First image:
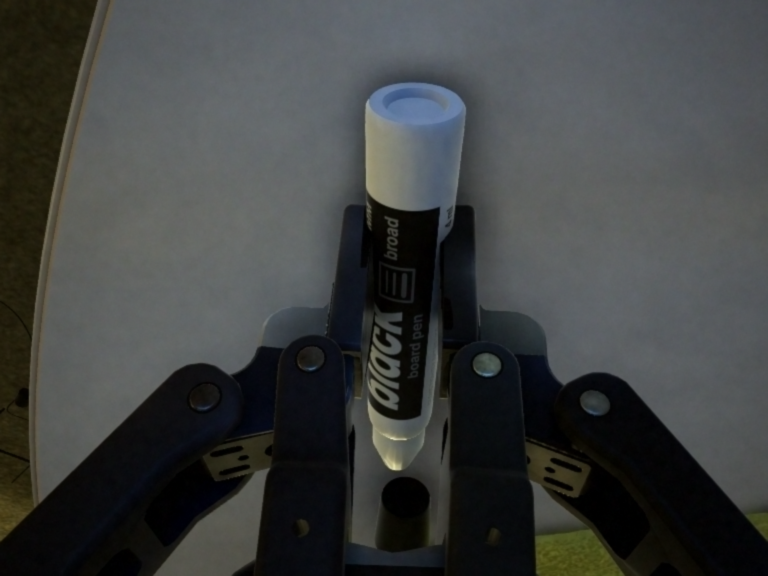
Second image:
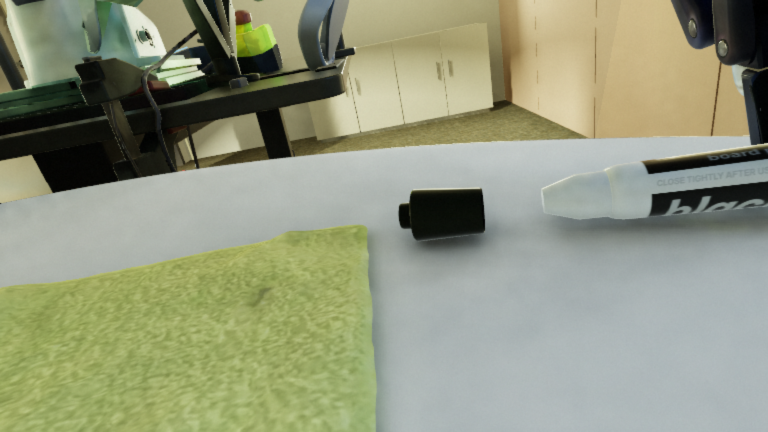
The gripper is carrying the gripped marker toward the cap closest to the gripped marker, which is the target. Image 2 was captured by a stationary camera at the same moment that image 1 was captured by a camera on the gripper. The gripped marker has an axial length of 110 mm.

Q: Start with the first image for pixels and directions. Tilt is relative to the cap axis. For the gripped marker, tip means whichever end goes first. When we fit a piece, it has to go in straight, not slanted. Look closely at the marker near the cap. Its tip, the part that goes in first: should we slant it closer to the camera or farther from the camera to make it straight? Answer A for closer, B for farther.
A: A
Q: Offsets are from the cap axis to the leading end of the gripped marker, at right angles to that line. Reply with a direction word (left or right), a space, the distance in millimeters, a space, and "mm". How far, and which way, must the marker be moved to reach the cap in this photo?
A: right 3 mm
